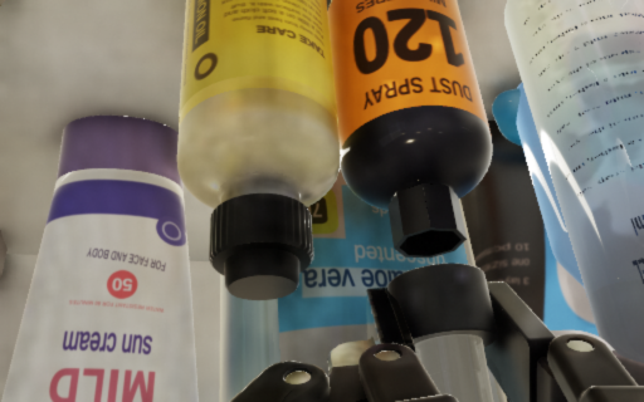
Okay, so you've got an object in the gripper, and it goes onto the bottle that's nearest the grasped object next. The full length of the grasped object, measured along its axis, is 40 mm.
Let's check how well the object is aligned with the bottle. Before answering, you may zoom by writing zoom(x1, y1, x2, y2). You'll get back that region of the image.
zoom(280, 142, 540, 402)
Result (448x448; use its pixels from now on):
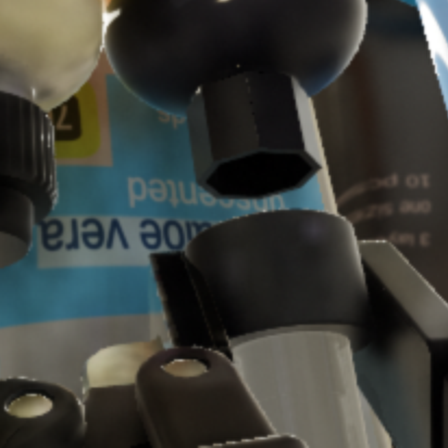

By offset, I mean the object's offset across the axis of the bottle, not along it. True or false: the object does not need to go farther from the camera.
False

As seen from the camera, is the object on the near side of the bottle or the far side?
near

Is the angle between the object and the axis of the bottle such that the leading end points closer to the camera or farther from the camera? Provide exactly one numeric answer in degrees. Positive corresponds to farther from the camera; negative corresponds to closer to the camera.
0

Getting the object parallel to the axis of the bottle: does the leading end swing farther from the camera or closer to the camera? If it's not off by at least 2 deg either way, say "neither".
neither

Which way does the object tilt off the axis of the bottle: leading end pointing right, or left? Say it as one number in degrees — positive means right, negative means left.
0

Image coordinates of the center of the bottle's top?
(258, 175)

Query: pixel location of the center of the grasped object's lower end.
(267, 240)

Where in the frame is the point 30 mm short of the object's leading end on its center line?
(303, 439)

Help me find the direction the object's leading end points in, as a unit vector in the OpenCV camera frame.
[-0.08, -0.87, 0.49]

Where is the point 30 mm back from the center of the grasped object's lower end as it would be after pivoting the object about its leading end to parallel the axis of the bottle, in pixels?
(302, 438)

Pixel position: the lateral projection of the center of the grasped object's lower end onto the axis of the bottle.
(272, 254)

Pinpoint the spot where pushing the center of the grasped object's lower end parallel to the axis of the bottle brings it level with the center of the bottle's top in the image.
(253, 158)
